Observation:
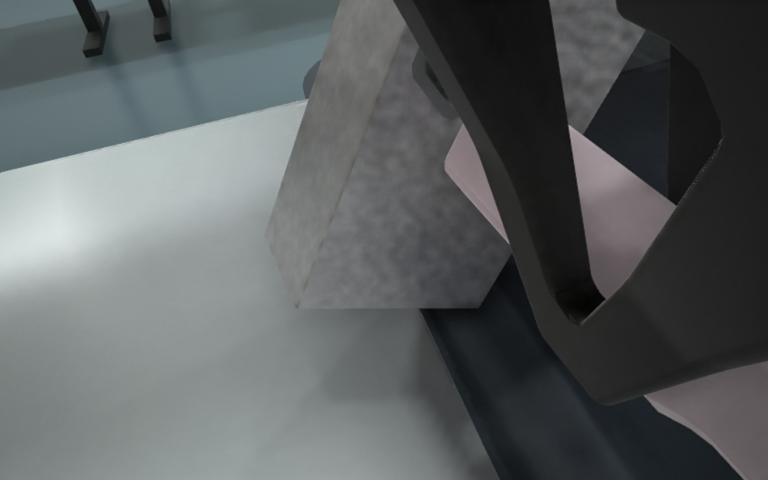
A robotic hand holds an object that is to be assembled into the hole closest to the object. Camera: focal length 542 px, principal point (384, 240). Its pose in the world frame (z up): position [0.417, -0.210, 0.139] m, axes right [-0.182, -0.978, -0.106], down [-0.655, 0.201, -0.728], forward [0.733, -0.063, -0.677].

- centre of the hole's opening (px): (478, 51)
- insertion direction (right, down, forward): [-0.40, -0.59, 0.70]
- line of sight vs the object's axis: 47°
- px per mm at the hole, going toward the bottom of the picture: 5.0
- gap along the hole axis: 21.6 mm
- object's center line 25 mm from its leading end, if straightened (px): (576, 216)
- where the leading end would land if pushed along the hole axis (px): (439, 98)

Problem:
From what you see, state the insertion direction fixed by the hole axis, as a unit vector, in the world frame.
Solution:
[0.97, 0.23, 0.00]

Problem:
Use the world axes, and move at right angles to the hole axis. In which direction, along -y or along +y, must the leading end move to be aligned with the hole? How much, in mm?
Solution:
9.6 mm -y

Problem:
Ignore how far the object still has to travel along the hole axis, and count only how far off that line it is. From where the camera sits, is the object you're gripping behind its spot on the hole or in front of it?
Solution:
In front

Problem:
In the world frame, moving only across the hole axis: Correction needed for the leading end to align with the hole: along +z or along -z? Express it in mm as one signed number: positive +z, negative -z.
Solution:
8.0

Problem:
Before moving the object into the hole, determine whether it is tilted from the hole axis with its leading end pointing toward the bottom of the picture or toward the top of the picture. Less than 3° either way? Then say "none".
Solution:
none

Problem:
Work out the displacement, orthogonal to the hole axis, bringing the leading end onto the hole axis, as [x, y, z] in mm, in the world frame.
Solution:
[2.3, -9.6, 8.0]

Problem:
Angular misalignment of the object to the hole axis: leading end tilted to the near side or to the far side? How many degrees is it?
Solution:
1° to the near side
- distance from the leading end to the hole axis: 12.8 mm
